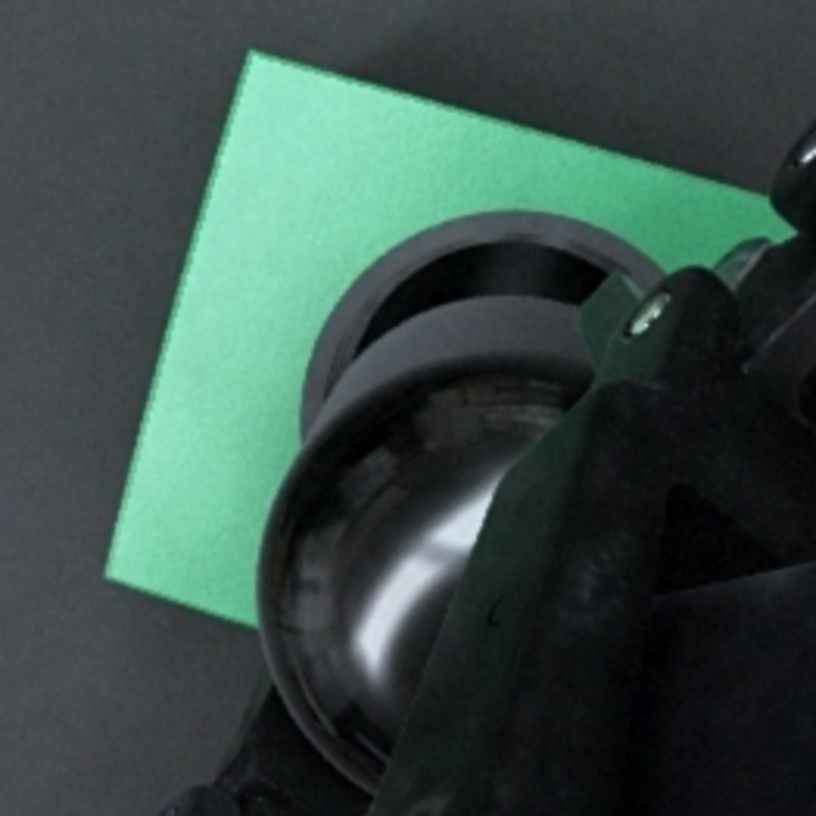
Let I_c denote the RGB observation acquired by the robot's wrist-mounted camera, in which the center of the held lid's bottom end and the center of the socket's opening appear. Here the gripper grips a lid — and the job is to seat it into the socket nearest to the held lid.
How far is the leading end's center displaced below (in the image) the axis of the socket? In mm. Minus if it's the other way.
8
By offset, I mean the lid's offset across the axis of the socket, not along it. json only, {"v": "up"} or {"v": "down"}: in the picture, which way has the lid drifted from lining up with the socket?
{"v": "down"}
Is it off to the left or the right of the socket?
left
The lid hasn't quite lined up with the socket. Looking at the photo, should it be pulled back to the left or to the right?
It should be pulled back to the right.
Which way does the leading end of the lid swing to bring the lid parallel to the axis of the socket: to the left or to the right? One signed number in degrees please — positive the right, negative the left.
-1
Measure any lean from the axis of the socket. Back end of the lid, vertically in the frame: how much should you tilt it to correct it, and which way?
8°, up
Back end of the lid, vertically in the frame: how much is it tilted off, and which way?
8°, down
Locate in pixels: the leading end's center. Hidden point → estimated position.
(507, 495)
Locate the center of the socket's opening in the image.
(514, 425)
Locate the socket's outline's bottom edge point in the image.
(515, 611)
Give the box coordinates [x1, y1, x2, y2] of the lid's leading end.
[305, 295, 708, 675]
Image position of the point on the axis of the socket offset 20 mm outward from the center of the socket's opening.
(518, 443)
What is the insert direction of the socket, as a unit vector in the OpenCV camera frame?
[-0.04, 0.09, 0.99]
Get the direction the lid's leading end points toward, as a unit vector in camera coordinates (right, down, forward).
[-0.02, -0.05, 1.00]
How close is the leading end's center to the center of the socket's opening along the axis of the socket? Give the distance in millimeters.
Unclear when looking along the axis: probably 1 to 19 mm. A look from the side would settle it.
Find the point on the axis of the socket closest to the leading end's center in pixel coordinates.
(516, 434)
